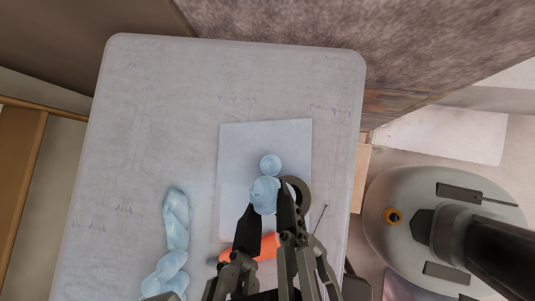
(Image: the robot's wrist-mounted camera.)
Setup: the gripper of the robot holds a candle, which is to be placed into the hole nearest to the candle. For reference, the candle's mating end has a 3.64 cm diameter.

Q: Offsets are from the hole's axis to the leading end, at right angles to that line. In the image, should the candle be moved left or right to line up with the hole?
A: Left

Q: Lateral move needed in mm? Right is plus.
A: -2.7 mm

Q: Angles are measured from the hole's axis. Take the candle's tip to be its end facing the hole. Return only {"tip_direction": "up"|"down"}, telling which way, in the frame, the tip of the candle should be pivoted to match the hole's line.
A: {"tip_direction": "up"}

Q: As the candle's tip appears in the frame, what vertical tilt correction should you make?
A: Tip tilted up
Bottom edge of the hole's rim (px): (288, 212)
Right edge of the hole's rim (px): (302, 197)

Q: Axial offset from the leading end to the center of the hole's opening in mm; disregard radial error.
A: Hard to tell at this size: about 27 to 50 mm. A closer look would help.
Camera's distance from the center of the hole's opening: 22.6 cm
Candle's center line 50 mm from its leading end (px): (258, 194)
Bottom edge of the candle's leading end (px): (283, 211)
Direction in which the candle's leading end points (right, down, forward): [0.54, 0.29, 0.79]
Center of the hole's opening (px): (288, 197)

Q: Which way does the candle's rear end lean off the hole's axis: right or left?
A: Left

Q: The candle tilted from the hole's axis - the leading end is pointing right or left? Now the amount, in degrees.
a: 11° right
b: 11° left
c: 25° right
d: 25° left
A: a
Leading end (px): (283, 196)

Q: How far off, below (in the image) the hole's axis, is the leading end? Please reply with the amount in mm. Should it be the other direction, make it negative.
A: -1.0
